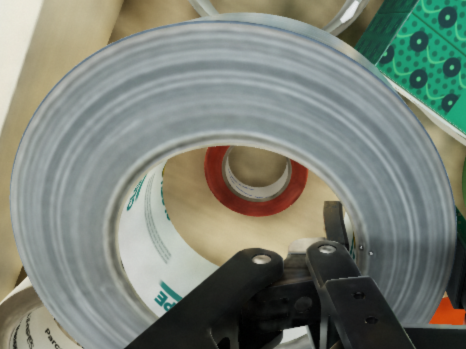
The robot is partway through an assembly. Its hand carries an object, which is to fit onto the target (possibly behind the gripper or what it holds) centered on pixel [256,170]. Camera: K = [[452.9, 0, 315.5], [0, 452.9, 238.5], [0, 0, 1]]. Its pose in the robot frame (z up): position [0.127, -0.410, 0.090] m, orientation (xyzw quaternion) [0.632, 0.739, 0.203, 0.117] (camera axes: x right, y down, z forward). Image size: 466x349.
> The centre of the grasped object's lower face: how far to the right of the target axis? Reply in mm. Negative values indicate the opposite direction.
0.7

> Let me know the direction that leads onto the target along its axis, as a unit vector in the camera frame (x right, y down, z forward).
[-0.08, -0.45, 0.89]

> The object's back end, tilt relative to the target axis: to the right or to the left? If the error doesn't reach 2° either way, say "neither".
left

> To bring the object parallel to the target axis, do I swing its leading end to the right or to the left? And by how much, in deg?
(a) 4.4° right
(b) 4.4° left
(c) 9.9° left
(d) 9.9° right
b

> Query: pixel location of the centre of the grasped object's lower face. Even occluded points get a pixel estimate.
(255, 199)

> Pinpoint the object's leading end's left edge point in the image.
(82, 174)

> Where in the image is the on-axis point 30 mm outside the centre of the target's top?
(254, 191)

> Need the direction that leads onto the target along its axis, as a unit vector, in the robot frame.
[0.00, 0.00, -1.00]

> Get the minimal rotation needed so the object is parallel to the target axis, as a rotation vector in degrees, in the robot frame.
[-4, -3, 0]

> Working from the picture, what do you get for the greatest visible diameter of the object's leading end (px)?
346

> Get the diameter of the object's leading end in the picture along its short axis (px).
312

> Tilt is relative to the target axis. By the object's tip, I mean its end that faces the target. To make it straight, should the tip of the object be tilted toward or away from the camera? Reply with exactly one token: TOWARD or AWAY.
AWAY

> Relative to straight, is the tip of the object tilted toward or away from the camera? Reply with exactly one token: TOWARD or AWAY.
TOWARD

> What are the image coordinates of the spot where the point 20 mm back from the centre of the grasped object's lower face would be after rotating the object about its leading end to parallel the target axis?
(253, 218)

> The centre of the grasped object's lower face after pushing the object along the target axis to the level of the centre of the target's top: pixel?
(259, 163)

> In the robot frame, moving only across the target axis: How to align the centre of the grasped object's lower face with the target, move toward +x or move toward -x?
+x

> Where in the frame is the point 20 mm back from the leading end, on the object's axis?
(249, 220)

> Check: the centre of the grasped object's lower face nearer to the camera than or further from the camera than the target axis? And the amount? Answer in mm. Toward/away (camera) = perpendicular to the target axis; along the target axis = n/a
3.9 mm nearer

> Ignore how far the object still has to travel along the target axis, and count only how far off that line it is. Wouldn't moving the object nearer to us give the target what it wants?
No

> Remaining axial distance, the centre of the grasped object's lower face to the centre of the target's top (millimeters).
49.4 mm

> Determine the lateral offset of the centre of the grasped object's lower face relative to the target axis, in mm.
3.9

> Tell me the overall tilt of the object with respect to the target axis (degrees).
5.3
